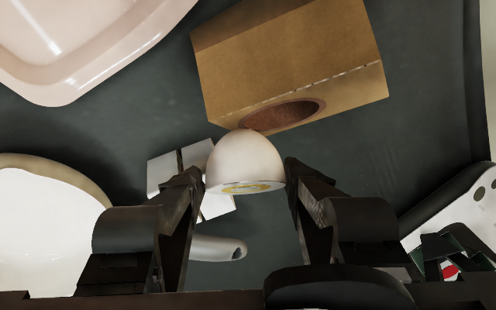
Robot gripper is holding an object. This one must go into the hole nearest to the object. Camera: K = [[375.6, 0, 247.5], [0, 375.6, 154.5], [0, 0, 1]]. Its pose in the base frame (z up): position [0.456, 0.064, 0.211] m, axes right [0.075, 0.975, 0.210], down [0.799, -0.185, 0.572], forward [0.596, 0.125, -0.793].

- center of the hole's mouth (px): (281, 116)
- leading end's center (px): (241, 130)
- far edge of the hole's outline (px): (282, 126)
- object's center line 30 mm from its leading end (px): (246, 189)
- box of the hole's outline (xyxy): [244, 100, 319, 129]
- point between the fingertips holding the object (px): (244, 171)
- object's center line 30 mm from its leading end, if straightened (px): (253, 188)
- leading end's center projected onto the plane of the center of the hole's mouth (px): (240, 125)
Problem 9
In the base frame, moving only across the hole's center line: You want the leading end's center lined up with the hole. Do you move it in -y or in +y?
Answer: +y
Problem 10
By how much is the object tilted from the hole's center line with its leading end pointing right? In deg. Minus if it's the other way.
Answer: 7
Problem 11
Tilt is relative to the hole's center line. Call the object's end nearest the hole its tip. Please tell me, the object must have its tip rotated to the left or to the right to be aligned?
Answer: To the left.
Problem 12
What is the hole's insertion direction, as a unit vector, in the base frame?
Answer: [-0.65, 0.00, -0.76]
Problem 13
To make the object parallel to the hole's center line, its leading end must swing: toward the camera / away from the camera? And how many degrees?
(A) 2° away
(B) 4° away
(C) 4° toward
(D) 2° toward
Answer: D
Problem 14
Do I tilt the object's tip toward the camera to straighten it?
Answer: Yes.
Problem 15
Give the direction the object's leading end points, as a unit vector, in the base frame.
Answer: [-0.64, 0.13, -0.76]
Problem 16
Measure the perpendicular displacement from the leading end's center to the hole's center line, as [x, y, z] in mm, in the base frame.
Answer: [-1.6, 21.4, 1.3]
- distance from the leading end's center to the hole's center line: 0.0215 m
